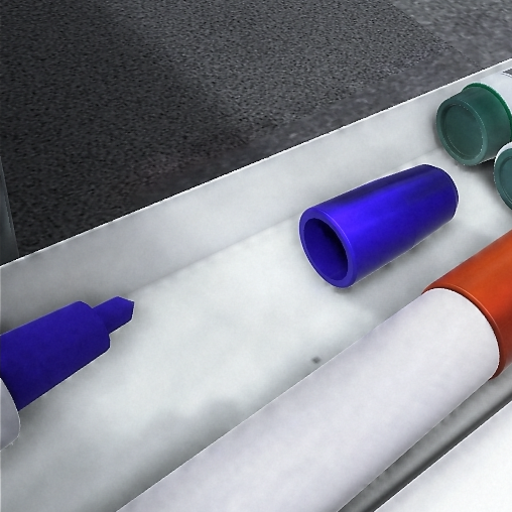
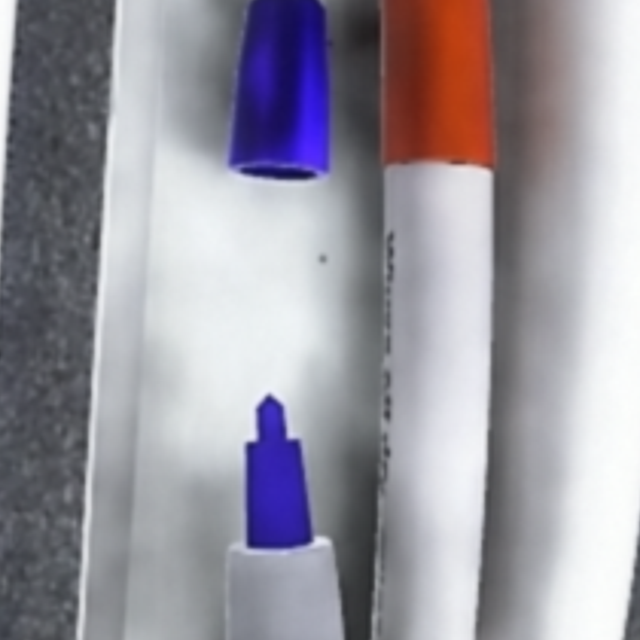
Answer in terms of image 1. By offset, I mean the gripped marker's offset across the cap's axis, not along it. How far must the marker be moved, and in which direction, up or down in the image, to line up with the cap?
6 mm down
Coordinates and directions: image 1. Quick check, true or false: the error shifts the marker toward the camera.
True
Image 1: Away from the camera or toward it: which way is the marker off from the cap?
toward
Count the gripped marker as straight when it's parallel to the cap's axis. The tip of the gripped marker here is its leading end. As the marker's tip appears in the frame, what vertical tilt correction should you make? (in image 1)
Tip tilted down
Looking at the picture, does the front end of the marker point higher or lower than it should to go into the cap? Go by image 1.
higher
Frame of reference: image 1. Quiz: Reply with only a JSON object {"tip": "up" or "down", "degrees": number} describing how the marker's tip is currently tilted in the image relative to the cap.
{"tip": "up", "degrees": 3.7}
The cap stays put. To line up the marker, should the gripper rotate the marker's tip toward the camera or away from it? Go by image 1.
Rotate the tip 8.0° toward the camera.
